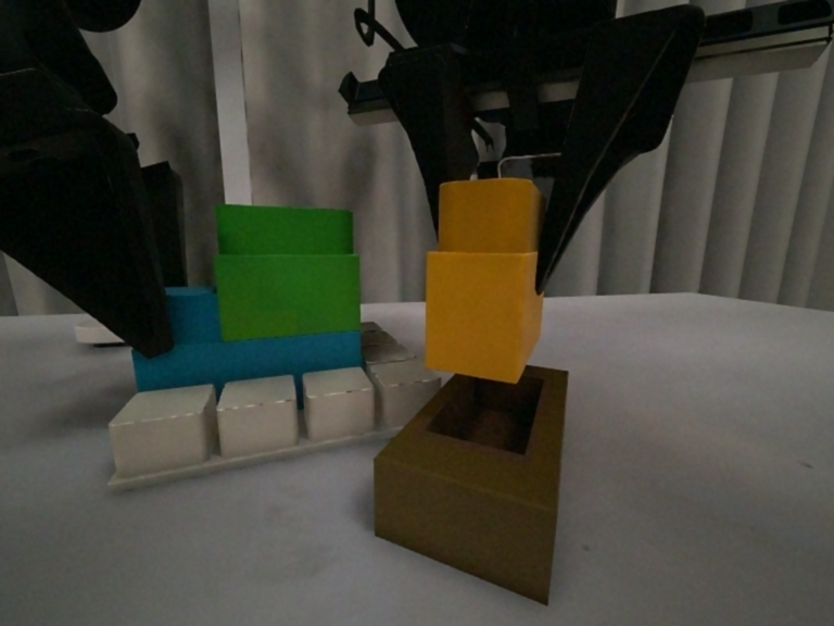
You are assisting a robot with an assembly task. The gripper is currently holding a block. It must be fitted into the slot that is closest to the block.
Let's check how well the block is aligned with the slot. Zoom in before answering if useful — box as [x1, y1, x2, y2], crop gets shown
[190, 150, 640, 600]
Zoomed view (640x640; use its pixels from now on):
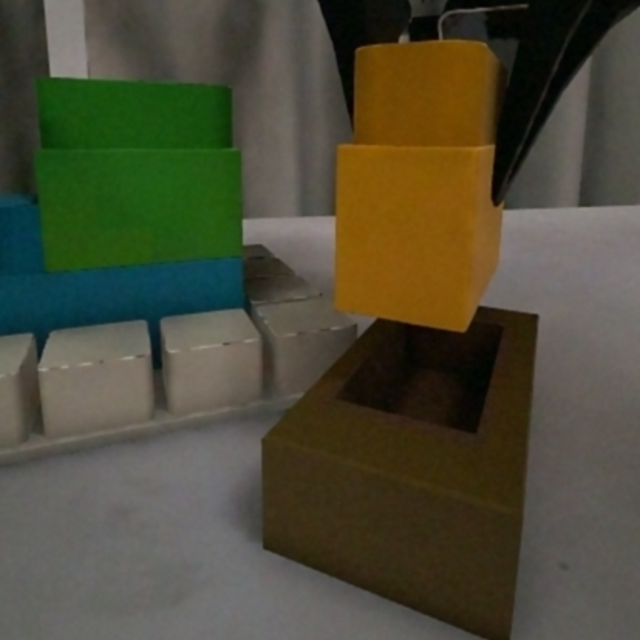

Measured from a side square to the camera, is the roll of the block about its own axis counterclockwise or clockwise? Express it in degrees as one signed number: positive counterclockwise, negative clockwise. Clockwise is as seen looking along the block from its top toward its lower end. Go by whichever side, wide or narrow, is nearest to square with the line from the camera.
-12

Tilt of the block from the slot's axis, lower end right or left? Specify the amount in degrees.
0°

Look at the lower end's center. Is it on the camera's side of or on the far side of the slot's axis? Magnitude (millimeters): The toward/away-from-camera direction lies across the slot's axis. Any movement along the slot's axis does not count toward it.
far side, 3.6 mm

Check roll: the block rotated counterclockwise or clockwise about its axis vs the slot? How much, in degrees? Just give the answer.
clockwise, 1°

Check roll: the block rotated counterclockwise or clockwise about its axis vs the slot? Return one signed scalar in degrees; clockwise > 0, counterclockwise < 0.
1

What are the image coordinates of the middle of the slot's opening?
(432, 356)

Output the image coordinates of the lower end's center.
(428, 283)

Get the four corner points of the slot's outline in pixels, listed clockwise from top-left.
(406, 310), (504, 326), (476, 434), (332, 398)

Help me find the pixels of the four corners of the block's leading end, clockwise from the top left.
(332, 310), (407, 252), (498, 263), (465, 333)

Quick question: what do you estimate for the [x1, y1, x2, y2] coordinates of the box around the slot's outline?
[332, 310, 504, 434]

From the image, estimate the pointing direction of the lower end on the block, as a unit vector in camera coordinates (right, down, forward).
[-0.01, 0.98, 0.20]

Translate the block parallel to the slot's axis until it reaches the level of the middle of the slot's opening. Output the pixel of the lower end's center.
(425, 350)
